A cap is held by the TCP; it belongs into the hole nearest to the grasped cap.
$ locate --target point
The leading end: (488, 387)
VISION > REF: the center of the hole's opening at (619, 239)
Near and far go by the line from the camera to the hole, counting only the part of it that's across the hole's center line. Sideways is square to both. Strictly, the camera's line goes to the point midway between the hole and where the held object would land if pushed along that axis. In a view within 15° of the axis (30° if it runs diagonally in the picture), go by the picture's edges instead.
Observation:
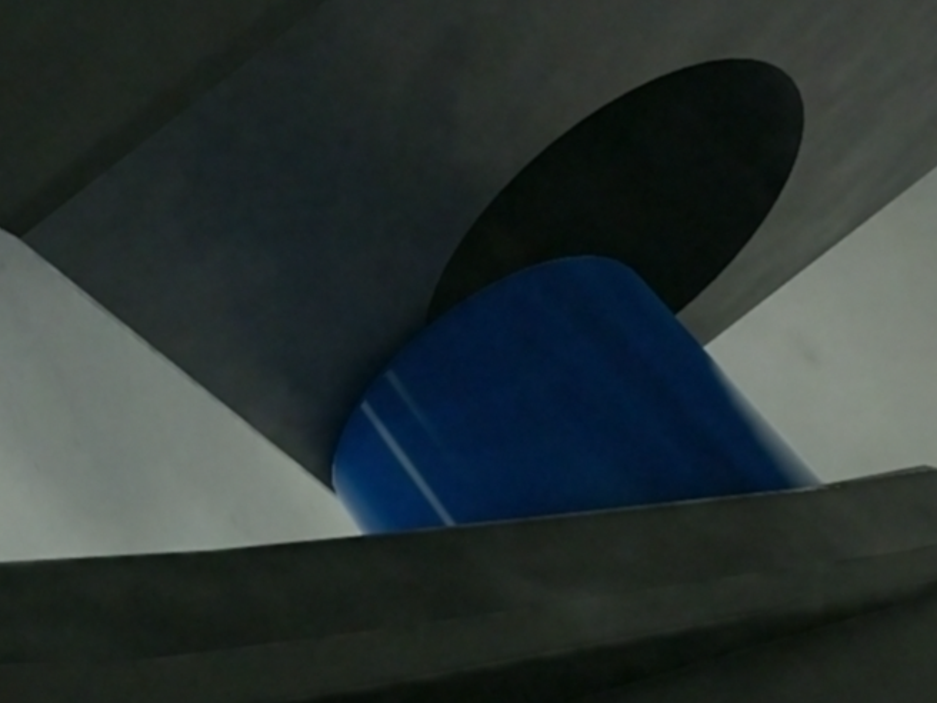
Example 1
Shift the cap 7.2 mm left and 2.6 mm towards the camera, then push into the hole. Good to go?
No. That move goes the wrong way. Shift the cap 7.2 mm right and 2.6 mm towards the camera. Then guide it straight in.
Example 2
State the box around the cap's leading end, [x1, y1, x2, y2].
[325, 250, 642, 512]
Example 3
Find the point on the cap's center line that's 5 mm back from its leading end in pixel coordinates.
(562, 485)
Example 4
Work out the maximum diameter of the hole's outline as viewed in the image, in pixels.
467
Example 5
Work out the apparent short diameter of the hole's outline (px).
211
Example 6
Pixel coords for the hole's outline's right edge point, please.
(801, 93)
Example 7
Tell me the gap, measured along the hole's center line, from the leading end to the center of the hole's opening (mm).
0.1
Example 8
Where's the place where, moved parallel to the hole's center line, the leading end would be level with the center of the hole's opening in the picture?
(486, 384)
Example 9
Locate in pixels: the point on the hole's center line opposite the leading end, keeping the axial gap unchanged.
(621, 241)
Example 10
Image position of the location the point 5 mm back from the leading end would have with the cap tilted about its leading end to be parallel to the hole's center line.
(563, 485)
